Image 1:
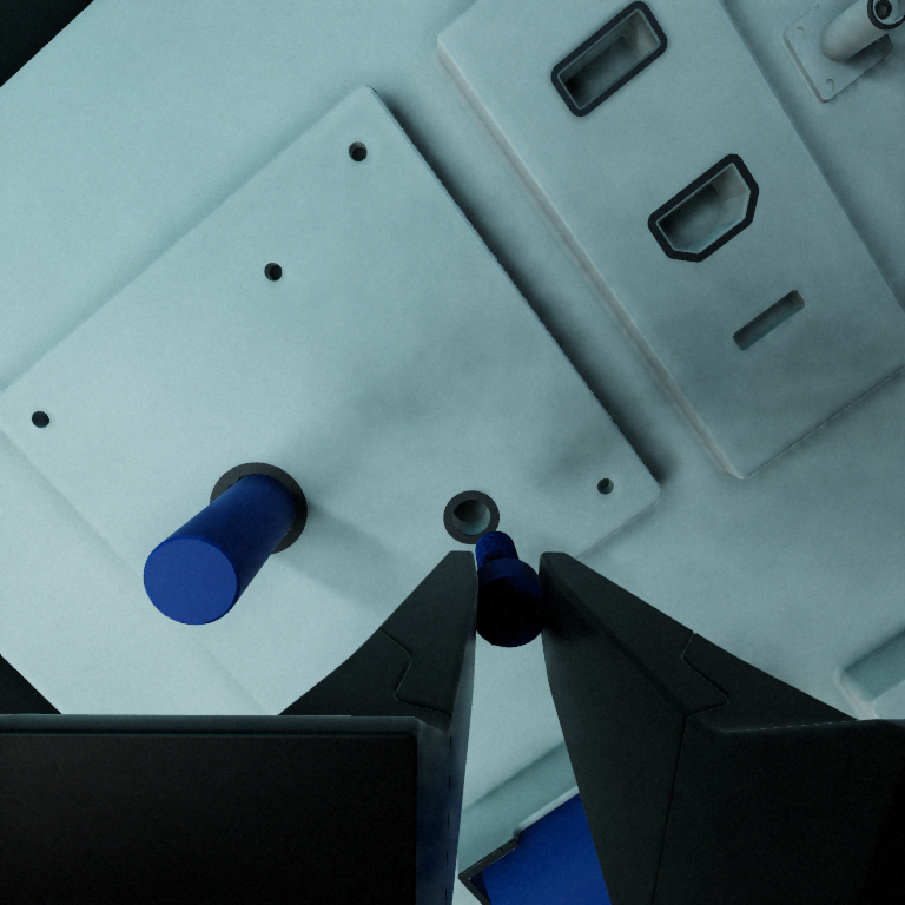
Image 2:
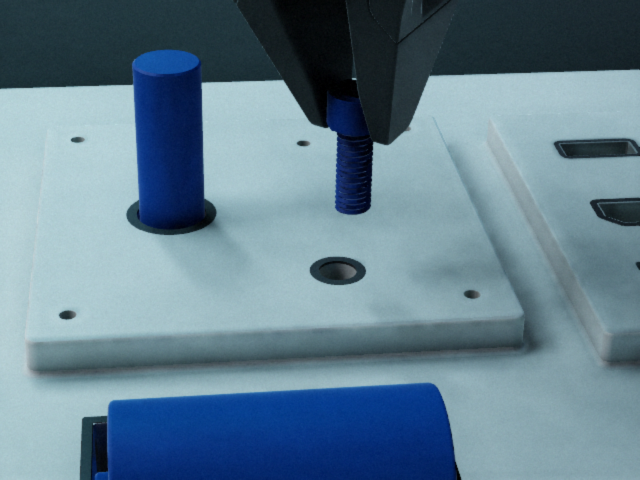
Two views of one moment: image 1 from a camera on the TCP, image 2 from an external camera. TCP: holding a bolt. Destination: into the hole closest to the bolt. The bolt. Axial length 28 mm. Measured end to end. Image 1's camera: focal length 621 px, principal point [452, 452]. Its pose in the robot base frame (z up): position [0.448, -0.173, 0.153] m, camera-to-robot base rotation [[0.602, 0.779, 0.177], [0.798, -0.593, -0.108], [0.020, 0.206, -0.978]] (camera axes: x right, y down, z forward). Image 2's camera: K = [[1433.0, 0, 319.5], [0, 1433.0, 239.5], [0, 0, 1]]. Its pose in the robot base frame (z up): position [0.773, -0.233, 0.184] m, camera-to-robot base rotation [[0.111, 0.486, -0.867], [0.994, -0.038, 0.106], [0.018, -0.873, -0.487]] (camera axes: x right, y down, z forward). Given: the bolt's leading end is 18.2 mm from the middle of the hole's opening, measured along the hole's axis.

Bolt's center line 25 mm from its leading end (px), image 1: [508, 603]
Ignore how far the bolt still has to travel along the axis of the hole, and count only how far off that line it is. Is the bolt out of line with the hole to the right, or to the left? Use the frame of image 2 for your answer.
right
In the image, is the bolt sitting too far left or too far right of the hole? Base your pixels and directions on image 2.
Right
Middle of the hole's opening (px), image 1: [471, 517]
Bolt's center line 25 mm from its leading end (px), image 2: [356, 104]
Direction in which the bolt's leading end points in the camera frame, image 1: [-0.02, -0.21, 0.98]
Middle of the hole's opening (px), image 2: [337, 270]
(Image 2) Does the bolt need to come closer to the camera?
No.
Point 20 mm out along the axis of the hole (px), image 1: [476, 548]
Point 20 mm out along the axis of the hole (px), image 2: [339, 193]
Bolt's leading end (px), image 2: [352, 206]
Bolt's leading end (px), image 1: [494, 548]
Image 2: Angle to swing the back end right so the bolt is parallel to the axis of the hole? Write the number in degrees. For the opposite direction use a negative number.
0
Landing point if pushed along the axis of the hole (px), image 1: [487, 520]
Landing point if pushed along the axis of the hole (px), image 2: [350, 276]
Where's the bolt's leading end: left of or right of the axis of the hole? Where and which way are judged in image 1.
Right
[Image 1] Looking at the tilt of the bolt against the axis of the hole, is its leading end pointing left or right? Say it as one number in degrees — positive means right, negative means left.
0
